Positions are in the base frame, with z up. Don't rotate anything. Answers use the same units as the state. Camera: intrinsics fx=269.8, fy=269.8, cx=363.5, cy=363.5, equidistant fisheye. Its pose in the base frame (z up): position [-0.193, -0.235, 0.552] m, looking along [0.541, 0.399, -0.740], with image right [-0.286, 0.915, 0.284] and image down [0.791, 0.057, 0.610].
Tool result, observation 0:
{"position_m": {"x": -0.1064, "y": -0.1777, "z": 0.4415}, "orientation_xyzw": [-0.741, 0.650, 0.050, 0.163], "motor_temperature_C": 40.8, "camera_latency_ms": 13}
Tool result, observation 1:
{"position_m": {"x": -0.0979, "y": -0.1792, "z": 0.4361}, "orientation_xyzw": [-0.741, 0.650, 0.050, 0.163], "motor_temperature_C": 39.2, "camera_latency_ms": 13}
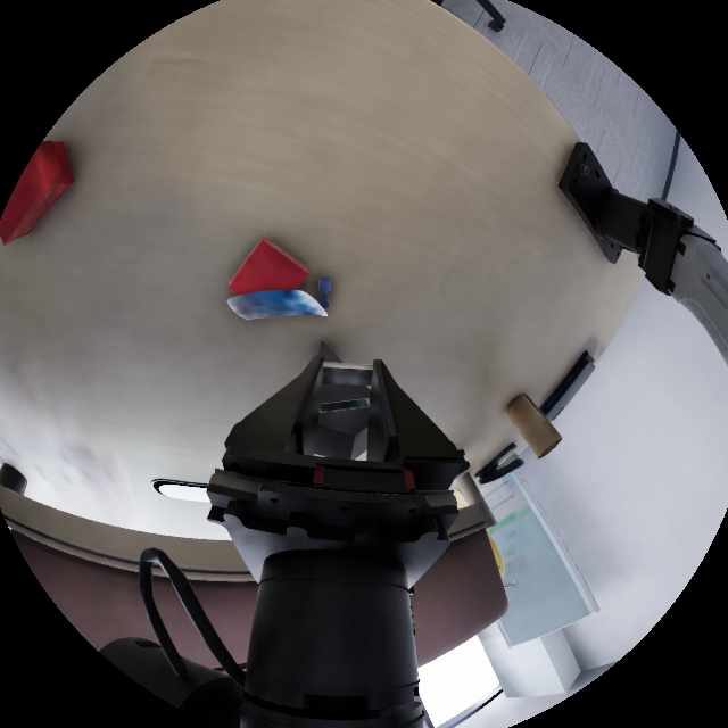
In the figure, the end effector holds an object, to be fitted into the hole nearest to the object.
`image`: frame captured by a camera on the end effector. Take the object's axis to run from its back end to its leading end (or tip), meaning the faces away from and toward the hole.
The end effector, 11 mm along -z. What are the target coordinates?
{"x": -0.0979, "y": -0.1792, "z": 0.4251}
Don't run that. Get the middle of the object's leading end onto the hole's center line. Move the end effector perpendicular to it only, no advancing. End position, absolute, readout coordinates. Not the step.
{"x": -0.0979, "y": -0.1793, "z": 0.4361}
